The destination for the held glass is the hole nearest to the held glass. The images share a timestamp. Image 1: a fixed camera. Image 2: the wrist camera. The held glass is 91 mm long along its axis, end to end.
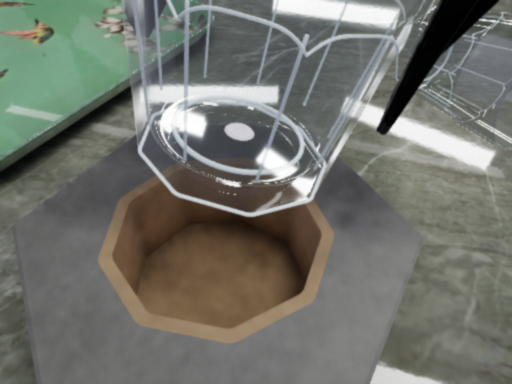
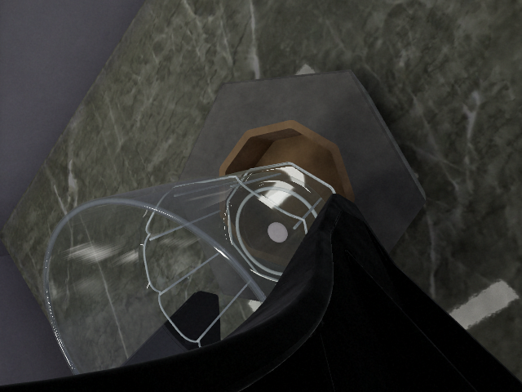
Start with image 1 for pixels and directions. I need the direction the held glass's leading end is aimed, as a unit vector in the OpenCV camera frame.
[-0.21, 0.74, 0.64]

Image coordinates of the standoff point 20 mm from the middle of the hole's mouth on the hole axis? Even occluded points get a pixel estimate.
[215, 191]

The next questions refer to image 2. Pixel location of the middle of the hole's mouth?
[279, 194]

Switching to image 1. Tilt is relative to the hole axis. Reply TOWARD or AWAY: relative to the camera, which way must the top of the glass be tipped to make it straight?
TOWARD

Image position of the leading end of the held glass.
[235, 150]

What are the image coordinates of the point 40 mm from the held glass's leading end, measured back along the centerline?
[260, 34]

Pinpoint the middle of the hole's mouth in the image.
[218, 230]

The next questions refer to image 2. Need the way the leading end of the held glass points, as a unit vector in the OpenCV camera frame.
[0.43, -0.28, 0.86]

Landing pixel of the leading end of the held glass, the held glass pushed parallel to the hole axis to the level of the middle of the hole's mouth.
[299, 219]

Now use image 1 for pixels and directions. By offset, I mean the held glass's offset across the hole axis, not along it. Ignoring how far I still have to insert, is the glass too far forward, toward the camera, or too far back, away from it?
It's too far back.

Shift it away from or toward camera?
Toward

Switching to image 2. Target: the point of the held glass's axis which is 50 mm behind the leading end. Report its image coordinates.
[231, 276]

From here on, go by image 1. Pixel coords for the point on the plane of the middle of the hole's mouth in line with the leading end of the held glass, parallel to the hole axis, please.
[236, 197]

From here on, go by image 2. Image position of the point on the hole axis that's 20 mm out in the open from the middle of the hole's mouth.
[264, 197]

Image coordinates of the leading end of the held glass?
[283, 226]
